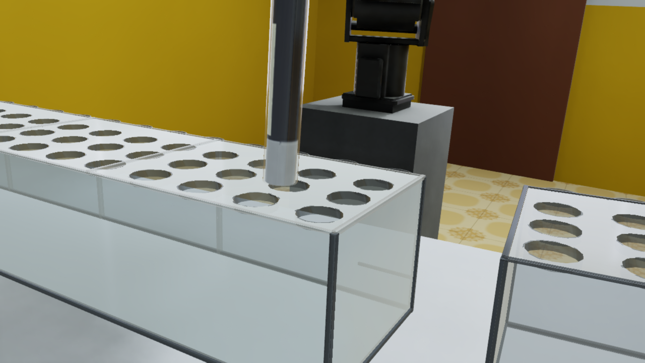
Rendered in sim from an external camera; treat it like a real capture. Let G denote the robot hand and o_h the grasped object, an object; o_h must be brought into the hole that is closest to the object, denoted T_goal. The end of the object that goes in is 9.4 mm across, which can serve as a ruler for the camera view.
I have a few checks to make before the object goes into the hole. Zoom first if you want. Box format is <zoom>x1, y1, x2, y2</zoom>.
<zoom>170, 70, 370, 270</zoom>
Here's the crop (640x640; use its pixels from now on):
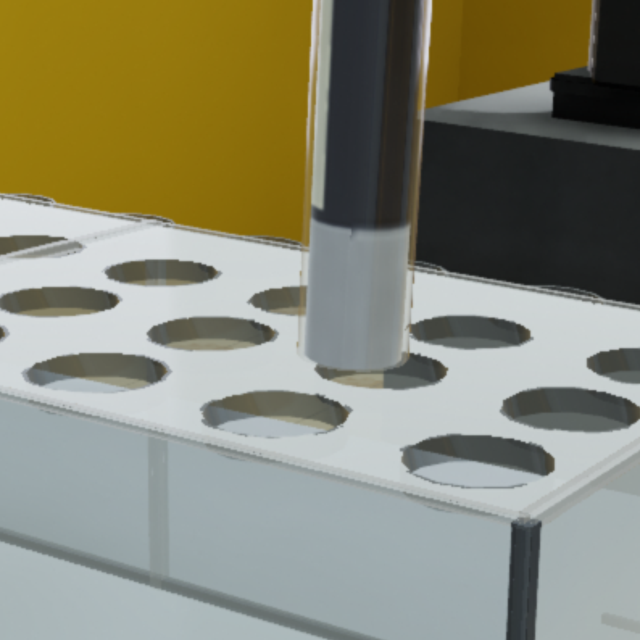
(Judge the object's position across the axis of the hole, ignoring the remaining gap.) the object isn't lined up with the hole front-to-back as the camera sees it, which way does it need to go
back, away from the camera
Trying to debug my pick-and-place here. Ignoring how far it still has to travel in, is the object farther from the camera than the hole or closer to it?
Closer
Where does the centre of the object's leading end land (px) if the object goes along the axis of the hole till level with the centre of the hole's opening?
(351, 384)
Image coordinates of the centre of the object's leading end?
(352, 354)
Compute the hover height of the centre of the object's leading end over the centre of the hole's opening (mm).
3 mm
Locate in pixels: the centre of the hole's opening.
(381, 370)
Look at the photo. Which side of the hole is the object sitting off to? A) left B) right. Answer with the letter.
A
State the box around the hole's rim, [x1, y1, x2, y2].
[314, 351, 447, 390]
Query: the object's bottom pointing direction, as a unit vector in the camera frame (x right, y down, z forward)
[-0.08, 0.95, 0.30]
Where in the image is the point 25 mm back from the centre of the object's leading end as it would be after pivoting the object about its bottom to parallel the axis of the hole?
(363, 59)
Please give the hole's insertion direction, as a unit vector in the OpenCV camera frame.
[-0.06, 0.96, 0.29]
